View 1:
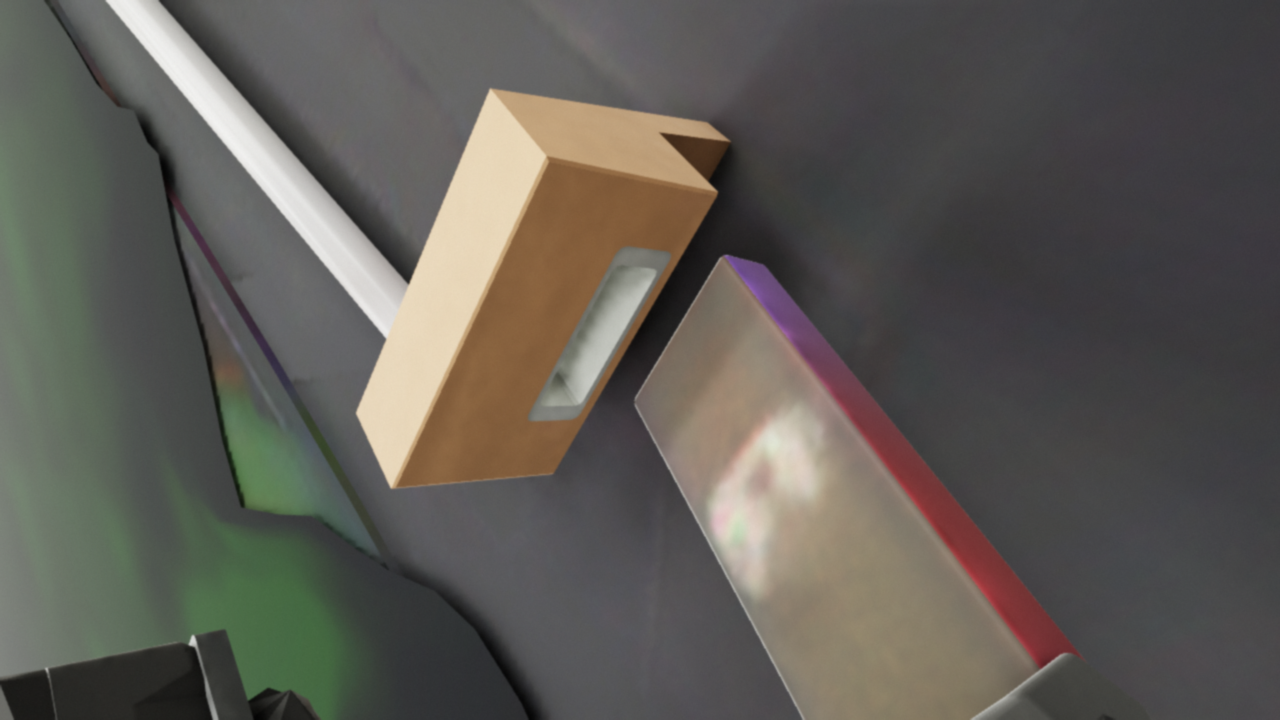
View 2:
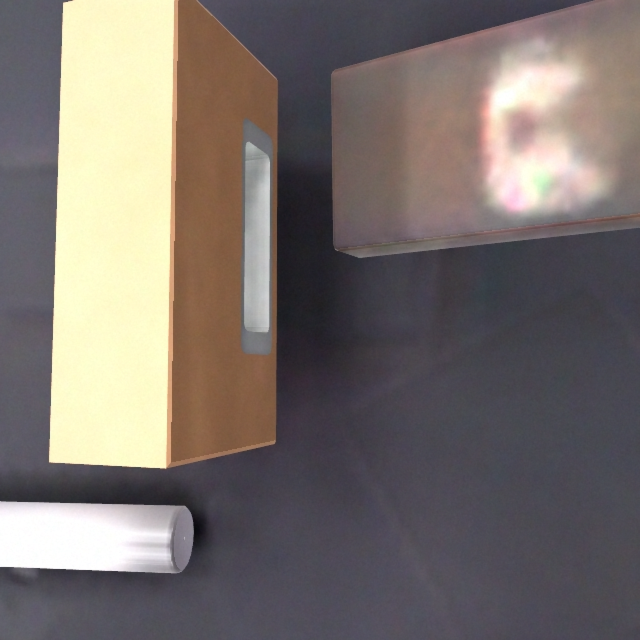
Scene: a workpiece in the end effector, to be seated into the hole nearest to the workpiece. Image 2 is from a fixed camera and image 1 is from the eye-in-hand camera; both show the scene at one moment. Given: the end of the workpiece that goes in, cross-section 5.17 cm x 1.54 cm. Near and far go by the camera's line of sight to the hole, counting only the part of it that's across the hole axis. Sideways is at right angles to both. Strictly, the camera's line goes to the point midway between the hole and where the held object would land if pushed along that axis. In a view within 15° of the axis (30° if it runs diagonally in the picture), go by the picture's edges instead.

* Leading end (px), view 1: [695, 333]
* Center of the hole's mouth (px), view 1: [596, 339]
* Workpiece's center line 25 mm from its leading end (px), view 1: [735, 395]
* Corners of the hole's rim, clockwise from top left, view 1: [615, 264], [659, 269], [580, 405], [537, 406]
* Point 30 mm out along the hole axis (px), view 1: [649, 412]
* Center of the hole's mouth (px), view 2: [257, 239]
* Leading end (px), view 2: [342, 165]
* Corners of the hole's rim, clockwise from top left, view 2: [245, 139], [270, 156], [269, 333], [244, 330]
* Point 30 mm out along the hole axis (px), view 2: [359, 231]
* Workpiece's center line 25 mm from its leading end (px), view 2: [424, 150]
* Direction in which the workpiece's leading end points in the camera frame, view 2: [-0.86, 0.05, 0.51]
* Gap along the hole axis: 22.1 mm
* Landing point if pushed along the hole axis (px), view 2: [271, 173]
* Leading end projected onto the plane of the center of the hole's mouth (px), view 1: [653, 283]
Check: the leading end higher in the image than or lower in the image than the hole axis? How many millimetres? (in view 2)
18.2 mm higher
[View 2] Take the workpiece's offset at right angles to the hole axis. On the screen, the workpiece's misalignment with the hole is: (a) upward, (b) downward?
(a) upward
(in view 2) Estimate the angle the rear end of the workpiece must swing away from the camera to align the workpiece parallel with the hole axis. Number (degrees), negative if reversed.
10
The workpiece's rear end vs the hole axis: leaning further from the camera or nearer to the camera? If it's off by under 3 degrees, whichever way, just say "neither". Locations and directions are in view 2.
Nearer
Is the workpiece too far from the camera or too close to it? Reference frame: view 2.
Too far from the camera, by 14.4 mm.
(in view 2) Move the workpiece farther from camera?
No
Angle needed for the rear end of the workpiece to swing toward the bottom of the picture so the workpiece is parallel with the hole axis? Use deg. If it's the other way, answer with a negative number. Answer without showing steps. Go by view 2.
3
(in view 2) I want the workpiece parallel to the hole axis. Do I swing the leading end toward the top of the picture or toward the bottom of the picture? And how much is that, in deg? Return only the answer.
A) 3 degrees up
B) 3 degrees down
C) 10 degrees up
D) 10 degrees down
A
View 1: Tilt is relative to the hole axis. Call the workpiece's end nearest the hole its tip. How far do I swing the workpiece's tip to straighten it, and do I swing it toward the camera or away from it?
9°, toward the camera
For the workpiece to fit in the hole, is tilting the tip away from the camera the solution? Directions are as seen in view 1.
No
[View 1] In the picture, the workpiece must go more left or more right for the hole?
More left
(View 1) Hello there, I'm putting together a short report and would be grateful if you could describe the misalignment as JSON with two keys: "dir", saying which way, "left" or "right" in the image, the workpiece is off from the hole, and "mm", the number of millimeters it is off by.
{"dir": "right", "mm": 22.8}
